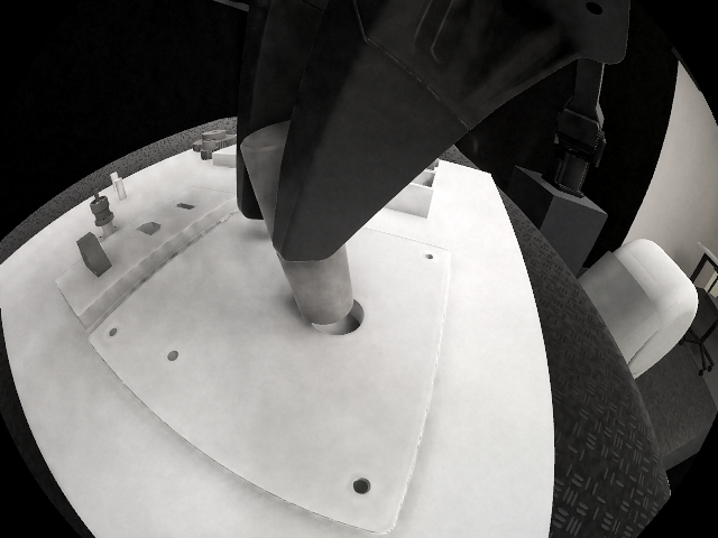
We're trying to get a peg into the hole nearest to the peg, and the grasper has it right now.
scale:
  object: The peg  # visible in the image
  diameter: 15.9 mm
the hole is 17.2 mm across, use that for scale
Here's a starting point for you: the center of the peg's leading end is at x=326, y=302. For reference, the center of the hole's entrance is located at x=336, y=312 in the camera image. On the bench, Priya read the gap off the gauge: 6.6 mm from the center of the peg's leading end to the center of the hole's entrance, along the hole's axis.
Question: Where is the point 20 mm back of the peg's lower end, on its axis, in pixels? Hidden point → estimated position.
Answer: x=312, y=252

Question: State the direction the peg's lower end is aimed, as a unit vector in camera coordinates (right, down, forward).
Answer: [0.07, 0.68, 0.73]

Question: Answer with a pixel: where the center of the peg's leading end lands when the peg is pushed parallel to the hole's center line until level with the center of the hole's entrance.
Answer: x=326, y=317

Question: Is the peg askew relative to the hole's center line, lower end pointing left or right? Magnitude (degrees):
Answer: 9.5° right

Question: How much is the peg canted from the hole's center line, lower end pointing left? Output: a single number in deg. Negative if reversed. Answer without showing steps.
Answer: -9.5

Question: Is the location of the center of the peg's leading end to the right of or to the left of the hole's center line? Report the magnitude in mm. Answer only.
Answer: 3 mm left

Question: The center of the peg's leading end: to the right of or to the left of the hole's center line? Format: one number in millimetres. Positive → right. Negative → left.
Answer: -3

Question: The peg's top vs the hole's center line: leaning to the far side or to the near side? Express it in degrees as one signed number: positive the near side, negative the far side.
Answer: 8.0

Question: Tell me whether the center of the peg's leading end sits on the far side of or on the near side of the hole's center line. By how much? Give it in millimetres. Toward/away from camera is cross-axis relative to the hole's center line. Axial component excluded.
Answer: 2 mm to the near side

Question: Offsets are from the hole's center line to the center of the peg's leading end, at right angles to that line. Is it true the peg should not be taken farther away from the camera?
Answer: No
